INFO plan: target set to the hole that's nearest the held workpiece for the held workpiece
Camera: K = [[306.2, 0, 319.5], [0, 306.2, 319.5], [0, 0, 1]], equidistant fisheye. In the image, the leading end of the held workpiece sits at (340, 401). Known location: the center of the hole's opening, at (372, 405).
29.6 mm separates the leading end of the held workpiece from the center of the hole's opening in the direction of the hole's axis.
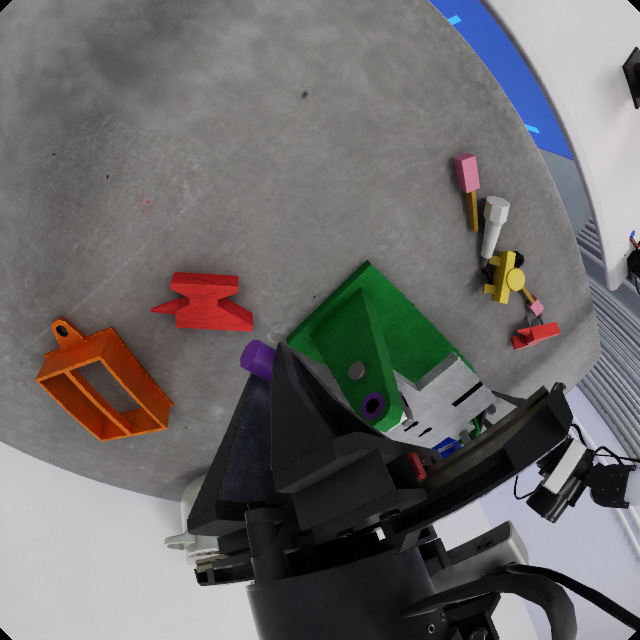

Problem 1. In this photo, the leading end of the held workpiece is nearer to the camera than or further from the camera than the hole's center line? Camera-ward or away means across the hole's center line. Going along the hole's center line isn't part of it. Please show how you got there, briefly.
Leading end at (340, 401), hole at (372, 405)
Gap along the axis ≈ 29.6 mm
Pushed straight in, it lands at (371, 415)
Its miss has a component of 3.2 px nearer to the camera
Scale that way ≈ 1.19 px/mm
Offset = 3.2 / 1.19 = 2.7 mm
Final answer: nearer
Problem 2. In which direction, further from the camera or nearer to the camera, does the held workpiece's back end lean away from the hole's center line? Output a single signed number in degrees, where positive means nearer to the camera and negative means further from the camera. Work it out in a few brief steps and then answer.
If it were straight, the held workpiece would be seen about 47° from end-on
It's seen about 45° from end-on
Its back end leans 47 - 45 = 2° nearer to the camera, so its leading end points further from the camera
Final answer: +2
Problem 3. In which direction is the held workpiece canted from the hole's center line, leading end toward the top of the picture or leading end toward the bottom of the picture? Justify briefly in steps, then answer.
Leading end at (340, 401)
50 mm back along its center line: (271, 365)
If it were straight, that would be at (268, 368)
The difference has a component of 4.2 px toward the top of the picture
At about 2.14 px/mm, that's 4.2 / 2.14 = 2.0 mm
Its back end leans asin(2.0 / 50) = 2° that way, so its leading end points toward the bottom of the picture
Final answer: down
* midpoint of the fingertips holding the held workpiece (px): (271, 355)
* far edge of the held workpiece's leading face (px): (336, 399)
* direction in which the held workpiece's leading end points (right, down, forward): [0.68, 0.49, 0.55]
